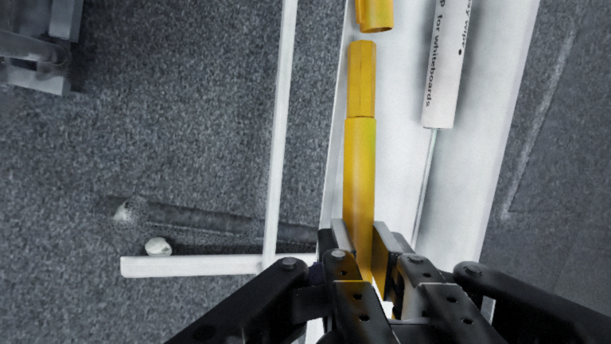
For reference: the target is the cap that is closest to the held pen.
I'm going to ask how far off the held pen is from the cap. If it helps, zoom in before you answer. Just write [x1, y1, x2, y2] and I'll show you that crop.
[270, 0, 430, 160]
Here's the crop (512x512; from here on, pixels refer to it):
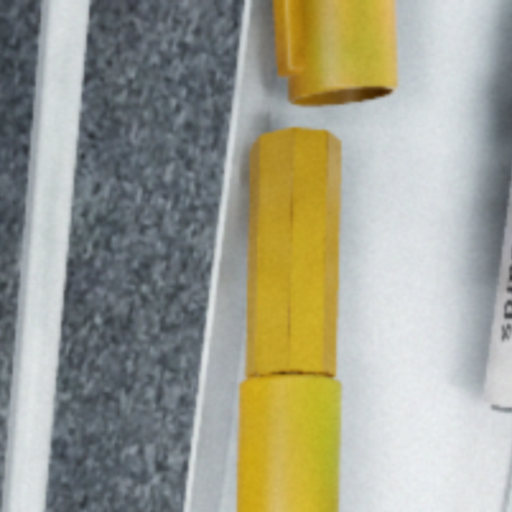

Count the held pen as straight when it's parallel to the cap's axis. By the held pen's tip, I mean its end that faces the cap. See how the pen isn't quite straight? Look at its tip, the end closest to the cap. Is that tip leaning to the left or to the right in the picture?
Right

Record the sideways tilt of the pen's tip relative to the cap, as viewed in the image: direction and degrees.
Right, 3°

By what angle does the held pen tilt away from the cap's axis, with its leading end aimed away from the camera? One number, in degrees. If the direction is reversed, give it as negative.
15

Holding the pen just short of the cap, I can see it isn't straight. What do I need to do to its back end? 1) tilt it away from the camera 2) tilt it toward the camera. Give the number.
1

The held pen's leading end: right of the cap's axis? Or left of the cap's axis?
left

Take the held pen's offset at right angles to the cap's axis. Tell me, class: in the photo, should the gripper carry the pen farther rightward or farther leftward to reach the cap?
It should carry it farther rightward.

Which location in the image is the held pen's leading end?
(295, 144)

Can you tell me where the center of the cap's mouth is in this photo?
(342, 96)

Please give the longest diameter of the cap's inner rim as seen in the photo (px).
101 px

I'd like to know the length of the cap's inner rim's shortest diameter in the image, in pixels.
14 px

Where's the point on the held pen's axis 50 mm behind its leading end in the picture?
(288, 471)

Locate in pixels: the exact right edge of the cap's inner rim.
(393, 90)

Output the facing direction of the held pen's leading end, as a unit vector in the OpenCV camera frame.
[0.02, -1.00, -0.02]

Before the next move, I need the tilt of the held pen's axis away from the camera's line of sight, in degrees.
70 degrees

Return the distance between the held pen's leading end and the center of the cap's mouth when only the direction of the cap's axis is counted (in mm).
6.0 mm

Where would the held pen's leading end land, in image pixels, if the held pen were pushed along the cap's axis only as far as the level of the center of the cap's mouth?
(294, 102)

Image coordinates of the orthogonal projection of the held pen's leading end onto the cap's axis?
(343, 139)

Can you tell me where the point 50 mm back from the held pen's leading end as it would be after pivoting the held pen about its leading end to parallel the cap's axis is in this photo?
(306, 465)
